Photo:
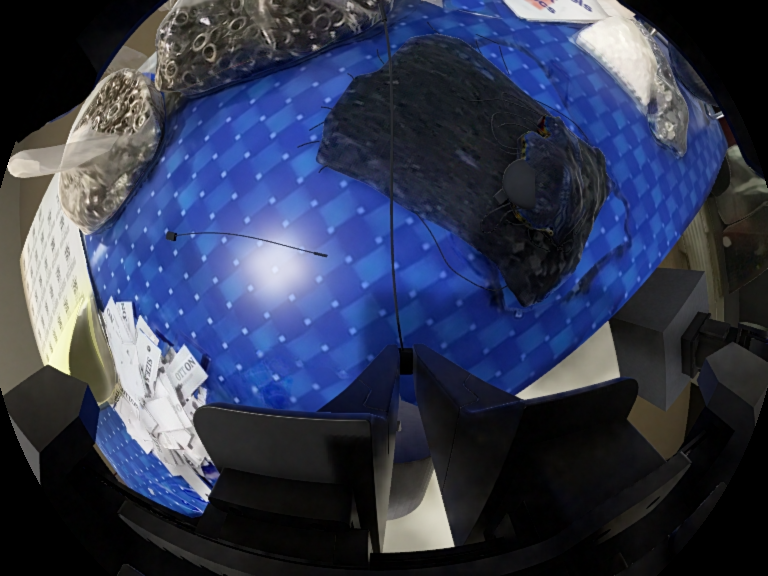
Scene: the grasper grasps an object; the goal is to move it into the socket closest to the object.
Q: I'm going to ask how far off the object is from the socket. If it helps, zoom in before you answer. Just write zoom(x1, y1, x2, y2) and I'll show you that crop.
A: zoom(290, 250, 480, 440)
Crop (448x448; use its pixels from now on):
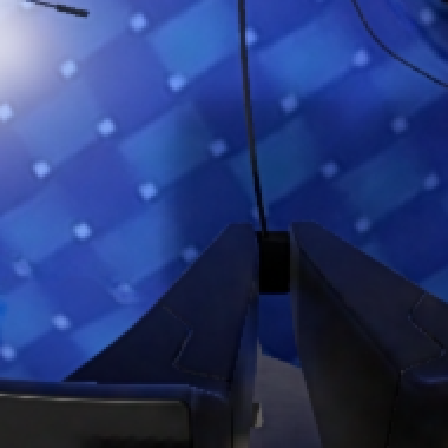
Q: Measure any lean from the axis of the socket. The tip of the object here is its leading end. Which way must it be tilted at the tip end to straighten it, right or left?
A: left
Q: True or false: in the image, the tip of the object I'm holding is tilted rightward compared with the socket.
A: True
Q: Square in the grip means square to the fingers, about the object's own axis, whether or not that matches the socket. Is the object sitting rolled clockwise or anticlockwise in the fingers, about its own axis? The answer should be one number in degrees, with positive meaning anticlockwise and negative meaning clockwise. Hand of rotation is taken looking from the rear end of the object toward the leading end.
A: -5.1
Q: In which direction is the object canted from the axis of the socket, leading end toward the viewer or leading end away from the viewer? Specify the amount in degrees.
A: 13.8 degrees away
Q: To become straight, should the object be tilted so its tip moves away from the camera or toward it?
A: It should be tilted so its tip moves toward the camera.
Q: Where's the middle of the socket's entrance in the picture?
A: (227,411)
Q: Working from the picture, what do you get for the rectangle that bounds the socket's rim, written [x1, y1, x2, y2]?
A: [193, 396, 262, 427]
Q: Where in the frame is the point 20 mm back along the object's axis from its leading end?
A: (272,187)
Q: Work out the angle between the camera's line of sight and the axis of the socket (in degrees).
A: 56.0
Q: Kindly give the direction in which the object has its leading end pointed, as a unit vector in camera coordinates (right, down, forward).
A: [0.02, 0.95, 0.32]
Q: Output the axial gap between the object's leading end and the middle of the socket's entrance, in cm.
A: 2.6
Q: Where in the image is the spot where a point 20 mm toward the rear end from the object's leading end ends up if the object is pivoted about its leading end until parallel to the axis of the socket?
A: (291,178)
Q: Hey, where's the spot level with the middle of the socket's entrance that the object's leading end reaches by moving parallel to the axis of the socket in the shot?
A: (245,413)
